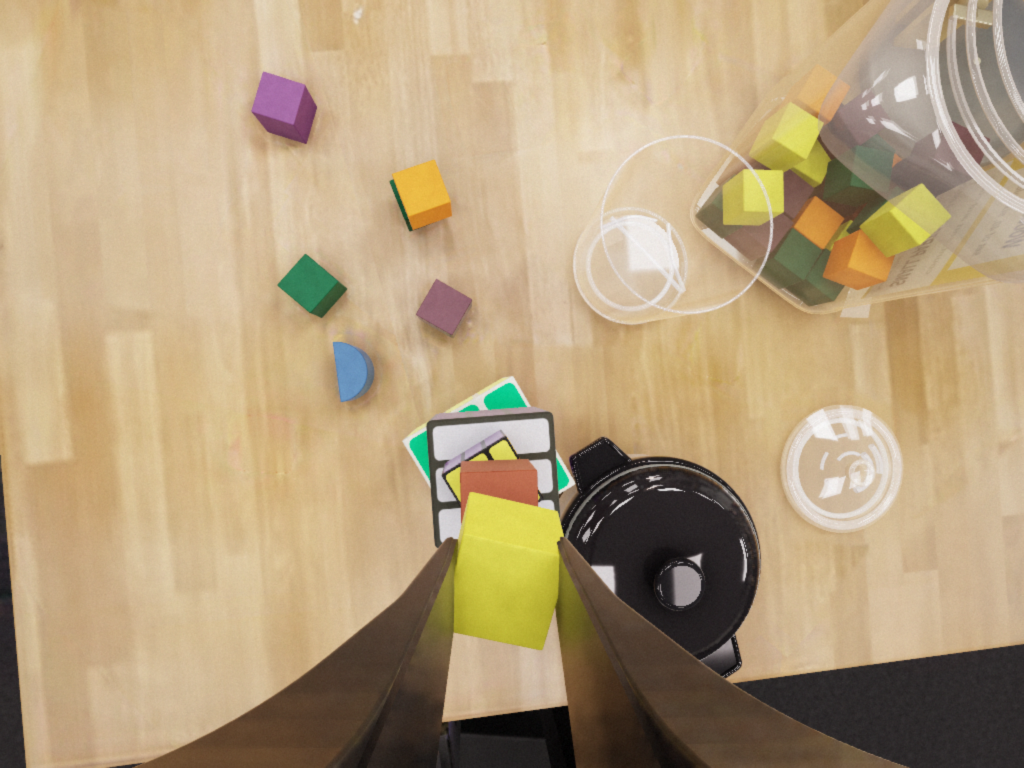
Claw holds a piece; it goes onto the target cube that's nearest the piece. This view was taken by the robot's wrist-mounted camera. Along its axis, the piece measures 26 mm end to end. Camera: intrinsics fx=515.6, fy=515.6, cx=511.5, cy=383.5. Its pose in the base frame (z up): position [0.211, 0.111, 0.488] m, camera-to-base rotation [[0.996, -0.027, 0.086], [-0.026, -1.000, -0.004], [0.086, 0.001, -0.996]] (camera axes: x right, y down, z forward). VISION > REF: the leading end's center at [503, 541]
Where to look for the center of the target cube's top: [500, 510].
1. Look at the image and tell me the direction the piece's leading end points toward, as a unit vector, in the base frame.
[0.07, 0.19, -0.98]
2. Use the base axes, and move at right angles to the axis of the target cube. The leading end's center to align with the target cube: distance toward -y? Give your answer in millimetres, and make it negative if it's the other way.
-3.4
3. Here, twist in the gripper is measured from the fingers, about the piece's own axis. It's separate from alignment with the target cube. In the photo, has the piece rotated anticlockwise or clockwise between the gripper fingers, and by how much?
It has rotated 13.2° clockwise between the fingers.
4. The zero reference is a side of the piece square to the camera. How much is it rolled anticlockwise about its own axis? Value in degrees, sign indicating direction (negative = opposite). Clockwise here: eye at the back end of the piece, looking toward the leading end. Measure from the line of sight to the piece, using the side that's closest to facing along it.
-14.1
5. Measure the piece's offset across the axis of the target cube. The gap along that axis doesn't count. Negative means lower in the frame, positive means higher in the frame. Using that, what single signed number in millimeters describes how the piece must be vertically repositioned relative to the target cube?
+3.4 mm
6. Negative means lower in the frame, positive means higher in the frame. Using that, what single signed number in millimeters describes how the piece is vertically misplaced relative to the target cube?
-3.4 mm
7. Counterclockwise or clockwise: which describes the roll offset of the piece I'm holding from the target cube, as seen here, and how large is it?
Clockwise, 14.8°.
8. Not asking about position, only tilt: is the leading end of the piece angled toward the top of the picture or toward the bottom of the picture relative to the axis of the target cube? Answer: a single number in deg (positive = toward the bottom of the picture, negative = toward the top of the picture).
-10.8
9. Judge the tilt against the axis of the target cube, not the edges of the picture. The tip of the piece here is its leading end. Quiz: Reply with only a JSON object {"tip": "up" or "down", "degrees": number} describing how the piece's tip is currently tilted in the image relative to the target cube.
{"tip": "up", "degrees": 10.8}
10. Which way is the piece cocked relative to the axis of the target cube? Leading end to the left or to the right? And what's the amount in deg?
3.7 deg right
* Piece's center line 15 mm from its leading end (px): [503, 570]
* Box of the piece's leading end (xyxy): [449, 490, 558, 590]
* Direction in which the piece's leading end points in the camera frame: [-0.02, -0.19, 0.98]
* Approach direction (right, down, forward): [-0.09, 0.00, 1.00]
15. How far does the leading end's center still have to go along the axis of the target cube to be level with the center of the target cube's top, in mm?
Hard to tell from nearly end-on: roughly 8 to 26 mm. A look from the side would help.
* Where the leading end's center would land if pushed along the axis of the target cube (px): [498, 520]
